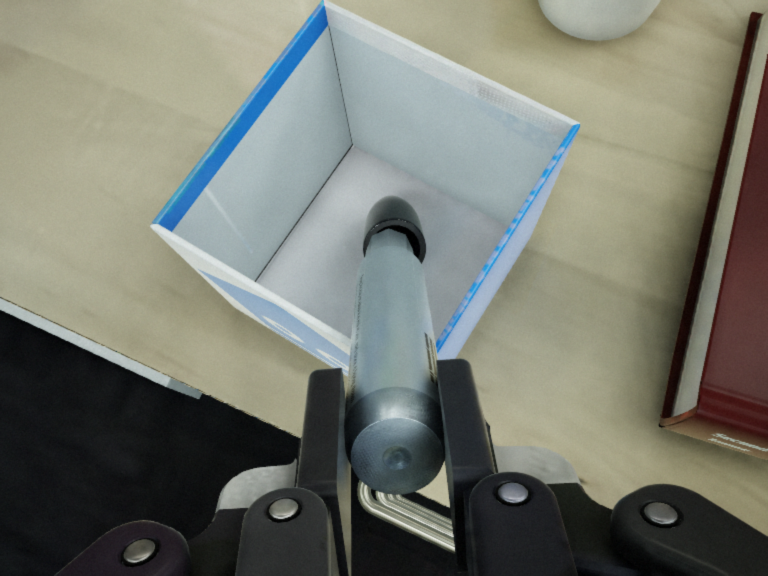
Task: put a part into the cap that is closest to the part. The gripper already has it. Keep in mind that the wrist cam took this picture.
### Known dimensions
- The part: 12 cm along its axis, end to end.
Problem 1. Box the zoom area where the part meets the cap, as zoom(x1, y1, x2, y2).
zoom(330, 210, 460, 340)
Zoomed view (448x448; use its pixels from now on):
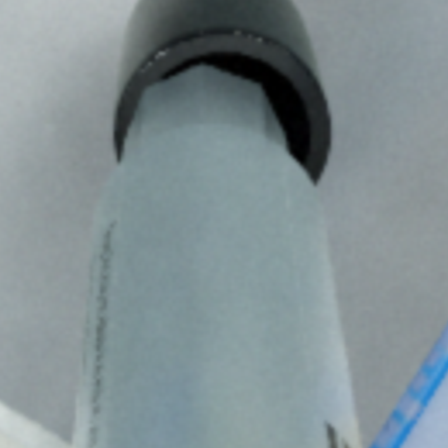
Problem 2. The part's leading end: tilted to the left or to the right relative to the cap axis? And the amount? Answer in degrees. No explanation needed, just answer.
Right, 0.7 degrees
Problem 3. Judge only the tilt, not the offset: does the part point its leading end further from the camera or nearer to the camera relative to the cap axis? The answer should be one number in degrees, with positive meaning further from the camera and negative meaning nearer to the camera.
-0.9
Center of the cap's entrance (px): (223, 136)
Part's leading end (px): (204, 141)
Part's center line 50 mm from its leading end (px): (209, 345)
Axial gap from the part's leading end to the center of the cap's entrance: 0.6 mm
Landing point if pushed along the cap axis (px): (204, 139)
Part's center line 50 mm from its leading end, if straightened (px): (216, 336)
